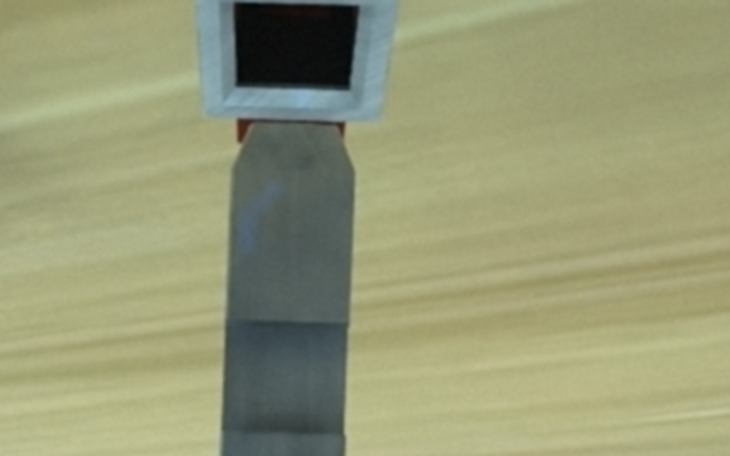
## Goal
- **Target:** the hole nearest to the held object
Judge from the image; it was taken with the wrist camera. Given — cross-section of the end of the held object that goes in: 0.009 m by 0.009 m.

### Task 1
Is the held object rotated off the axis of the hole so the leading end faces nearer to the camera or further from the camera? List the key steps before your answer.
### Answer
If it were straight, the held object would be seen about 53° from end-on
It's seen about 69° from end-on
Its back end leans 69 - 53 = 16° further from the camera, so its leading end points nearer to the camera
So: Nearer
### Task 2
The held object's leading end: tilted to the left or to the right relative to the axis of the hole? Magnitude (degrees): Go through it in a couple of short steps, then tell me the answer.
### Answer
Leading end at x=292, y=137
20 mm back along its center line: x=283, y=400
If it were straight, that would be at x=280, y=377
The difference has a component of 3.5 px to the right
At about 13.74 px/mm, that's 3.5 / 13.74 = 0.3 mm
Its back end leans asin(0.3 / 20) = 1° that way, so its leading end points to the left
So: Left, 1 degree
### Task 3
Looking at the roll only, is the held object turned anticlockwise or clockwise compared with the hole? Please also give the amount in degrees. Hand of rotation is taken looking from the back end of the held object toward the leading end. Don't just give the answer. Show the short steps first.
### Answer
Across its leading end, its midline runs from x=244, y=136 to x=340, y=139
Matched to the hole, that would run from x=244, y=136 to x=340, y=138
So it's rolled about 1° clockwise
So: Clockwise, 1 degree
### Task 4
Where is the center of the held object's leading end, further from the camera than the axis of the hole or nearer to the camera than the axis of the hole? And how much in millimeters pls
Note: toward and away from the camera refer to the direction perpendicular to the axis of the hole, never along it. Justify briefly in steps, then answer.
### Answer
Leading end at x=292, y=137, hole at x=293, y=58
Gap along the axis ≈ 7.3 mm
Pushed straight in, it lands at x=296, y=58
Its miss has a component of 0.4 px further from the camera
Scale that way ≈ 9.15 px/mm
Offset = 0.4 / 9.15 = 0.0 mm
So: 0.0 mm
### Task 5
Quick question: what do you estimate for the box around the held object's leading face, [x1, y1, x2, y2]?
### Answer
[244, 117, 344, 156]
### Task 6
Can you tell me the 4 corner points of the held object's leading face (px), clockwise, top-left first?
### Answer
x=244, y=117, x=344, y=119, x=337, y=156, x=245, y=154
